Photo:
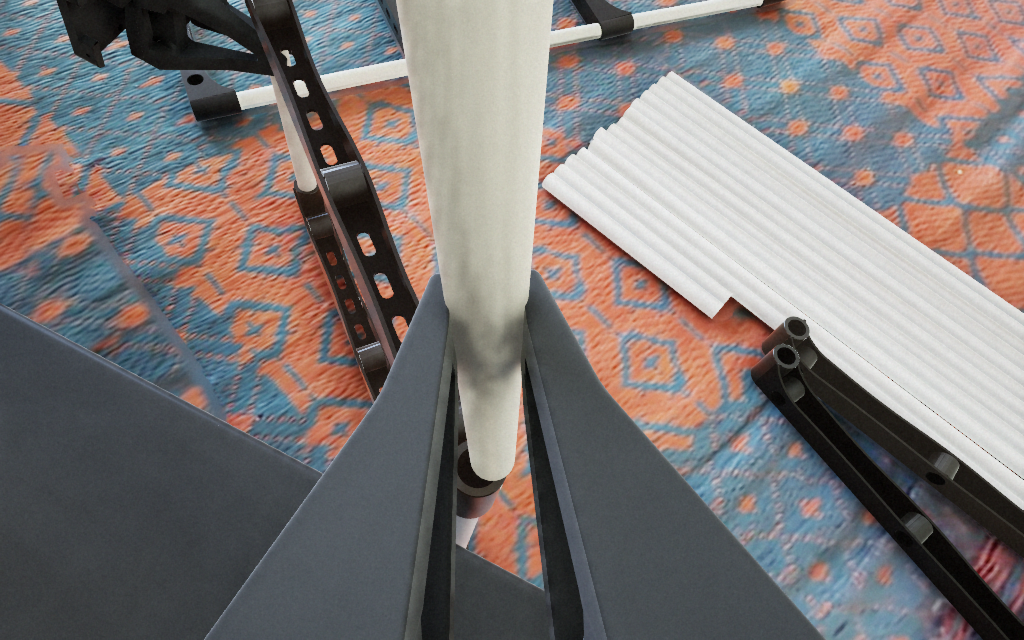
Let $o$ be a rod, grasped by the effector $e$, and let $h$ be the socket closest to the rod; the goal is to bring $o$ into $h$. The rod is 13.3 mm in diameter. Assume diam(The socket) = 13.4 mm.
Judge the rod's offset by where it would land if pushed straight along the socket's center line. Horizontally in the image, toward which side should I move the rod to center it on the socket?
The left.
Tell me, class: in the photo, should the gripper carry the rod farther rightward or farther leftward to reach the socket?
It should carry it farther leftward.
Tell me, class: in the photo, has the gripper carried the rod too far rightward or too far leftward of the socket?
It has carried it too far rightward.
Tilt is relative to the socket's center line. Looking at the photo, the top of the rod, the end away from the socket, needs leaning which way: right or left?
right
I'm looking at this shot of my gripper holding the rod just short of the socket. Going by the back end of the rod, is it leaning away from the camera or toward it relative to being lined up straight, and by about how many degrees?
Toward the camera, 3°
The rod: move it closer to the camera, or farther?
Farther
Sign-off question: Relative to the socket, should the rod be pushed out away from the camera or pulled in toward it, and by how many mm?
Out away from the camera, 0.6 mm
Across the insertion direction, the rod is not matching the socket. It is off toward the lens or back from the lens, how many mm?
Toward the lens, 0.6 mm.
